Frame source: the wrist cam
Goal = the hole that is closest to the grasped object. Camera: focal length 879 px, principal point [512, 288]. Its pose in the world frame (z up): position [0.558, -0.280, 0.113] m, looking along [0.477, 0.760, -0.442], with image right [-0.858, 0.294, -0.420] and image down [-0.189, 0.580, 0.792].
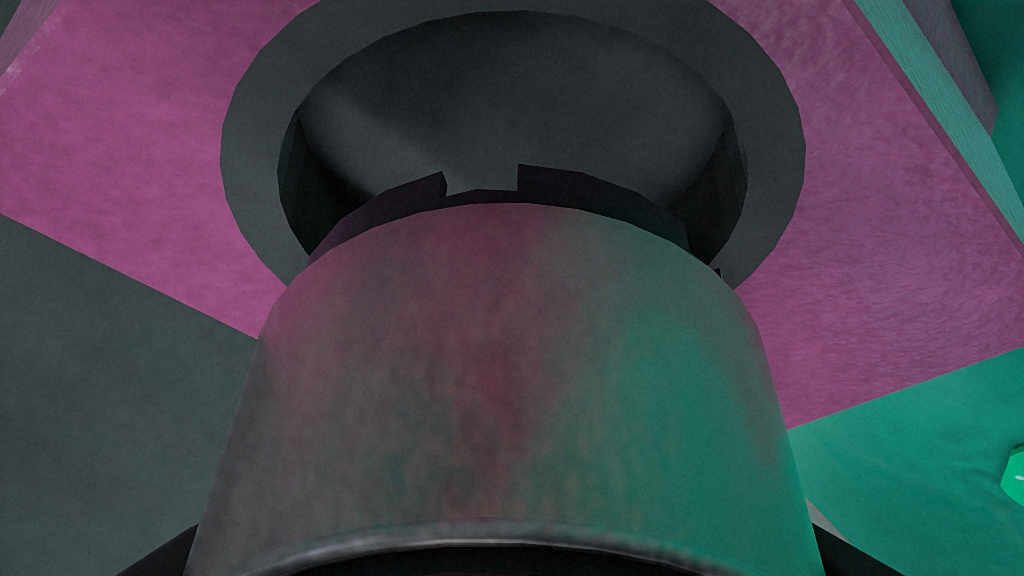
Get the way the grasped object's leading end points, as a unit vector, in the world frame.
[0.46, 0.17, -0.87]
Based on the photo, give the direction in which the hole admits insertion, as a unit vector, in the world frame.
[0.44, 0.00, -0.90]
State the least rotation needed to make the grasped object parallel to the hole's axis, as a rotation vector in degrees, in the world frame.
[-9, 2, -4]
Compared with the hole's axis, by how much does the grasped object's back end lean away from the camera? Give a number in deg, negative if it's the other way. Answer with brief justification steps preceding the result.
If it were straight, the grasped object would be seen about 56° from end-on
It's seen about 46° from end-on
Its back end leans 56 - 46 = 10° closer to the camera, so its leading end points farther from the camera
Final answer: -10
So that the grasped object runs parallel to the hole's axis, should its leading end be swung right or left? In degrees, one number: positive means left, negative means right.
1
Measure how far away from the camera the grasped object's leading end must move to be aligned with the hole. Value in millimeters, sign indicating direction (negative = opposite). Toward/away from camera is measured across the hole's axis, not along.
-0.3
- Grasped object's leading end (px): [511, 343]
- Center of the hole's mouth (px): [512, 207]
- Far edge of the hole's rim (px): [512, 337]
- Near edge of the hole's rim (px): [512, 9]
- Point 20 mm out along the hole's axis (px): [512, 369]
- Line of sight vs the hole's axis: 47 deg
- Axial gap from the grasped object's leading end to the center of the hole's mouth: 17.0 mm
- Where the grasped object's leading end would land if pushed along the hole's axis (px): [511, 209]
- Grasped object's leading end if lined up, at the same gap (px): [512, 341]
